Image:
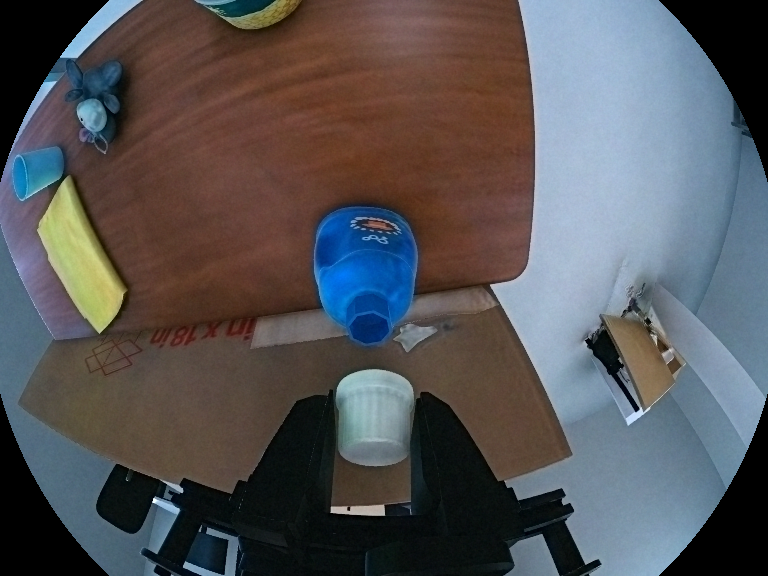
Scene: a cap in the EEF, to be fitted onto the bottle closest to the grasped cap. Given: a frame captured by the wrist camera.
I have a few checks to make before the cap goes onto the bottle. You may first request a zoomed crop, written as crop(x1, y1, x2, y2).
crop(240, 260, 470, 490)
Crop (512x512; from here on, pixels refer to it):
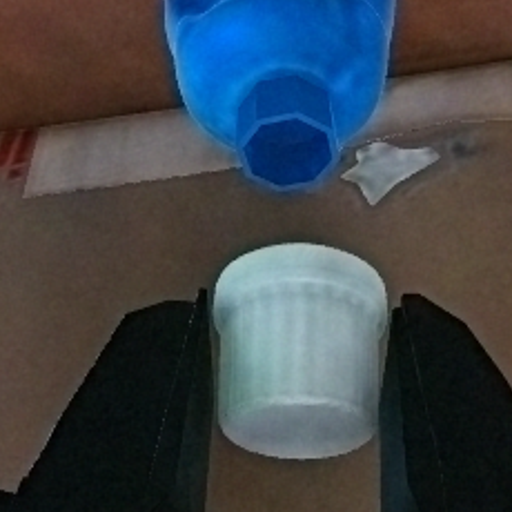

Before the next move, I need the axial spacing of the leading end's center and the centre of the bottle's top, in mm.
34.2

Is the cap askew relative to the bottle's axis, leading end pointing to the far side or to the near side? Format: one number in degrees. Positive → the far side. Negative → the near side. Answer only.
0

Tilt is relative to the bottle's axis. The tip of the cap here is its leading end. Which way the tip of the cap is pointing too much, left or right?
It points too much to the right.

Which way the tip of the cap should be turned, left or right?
It should be turned to the left.

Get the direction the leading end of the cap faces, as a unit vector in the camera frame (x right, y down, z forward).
[-0.01, -0.53, 0.85]

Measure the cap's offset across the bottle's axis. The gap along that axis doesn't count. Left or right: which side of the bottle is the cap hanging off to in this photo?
right

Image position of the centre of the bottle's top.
(288, 153)

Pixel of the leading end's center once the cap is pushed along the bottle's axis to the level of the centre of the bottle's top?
(292, 151)

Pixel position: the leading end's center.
(300, 294)

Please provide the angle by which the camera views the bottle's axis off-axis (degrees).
41

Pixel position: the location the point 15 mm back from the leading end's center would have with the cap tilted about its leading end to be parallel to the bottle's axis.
(306, 378)
